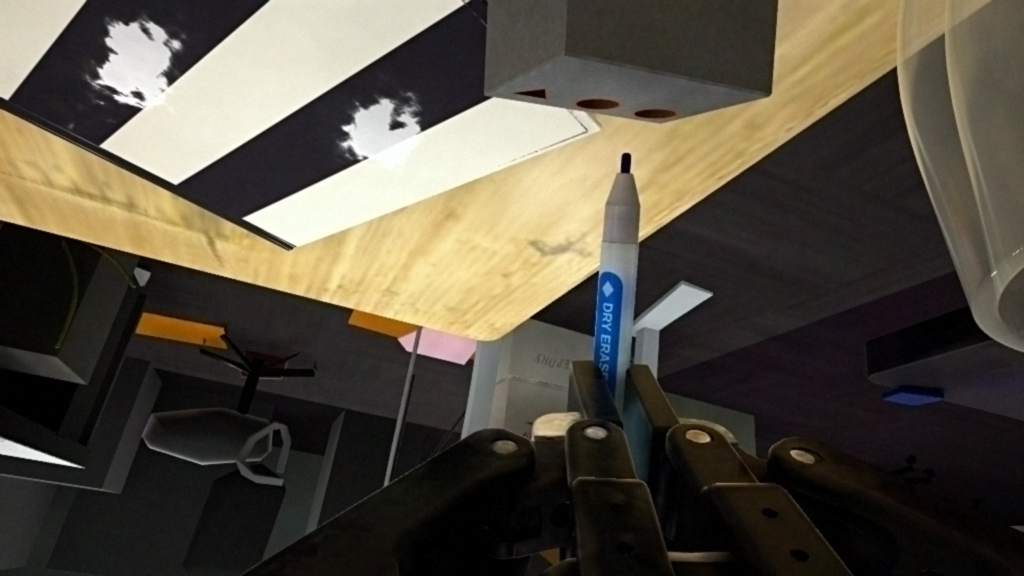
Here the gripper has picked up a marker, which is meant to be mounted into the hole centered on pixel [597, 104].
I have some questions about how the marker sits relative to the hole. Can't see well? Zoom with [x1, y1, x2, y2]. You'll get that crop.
[480, 60, 720, 300]
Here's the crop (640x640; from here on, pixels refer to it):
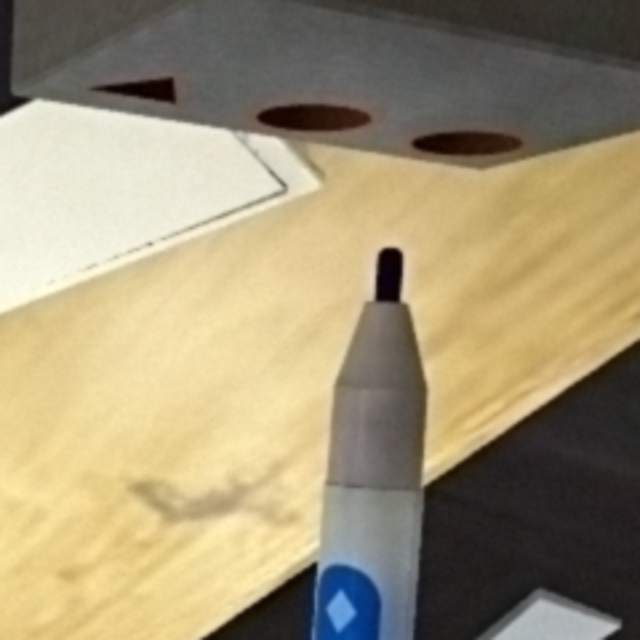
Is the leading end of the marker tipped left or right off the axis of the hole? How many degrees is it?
Right, 1°
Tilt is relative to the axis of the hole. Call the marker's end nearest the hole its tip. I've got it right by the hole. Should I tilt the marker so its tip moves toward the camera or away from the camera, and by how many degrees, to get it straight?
Tip away from the camera, 6°
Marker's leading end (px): (391, 247)
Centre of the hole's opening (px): (313, 118)
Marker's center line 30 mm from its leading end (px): (368, 567)
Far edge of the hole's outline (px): (314, 131)
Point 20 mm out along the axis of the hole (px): (302, 334)
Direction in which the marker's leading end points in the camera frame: [0.04, -0.99, -0.17]
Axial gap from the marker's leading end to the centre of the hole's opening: 11.7 mm
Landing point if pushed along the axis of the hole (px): (398, 119)
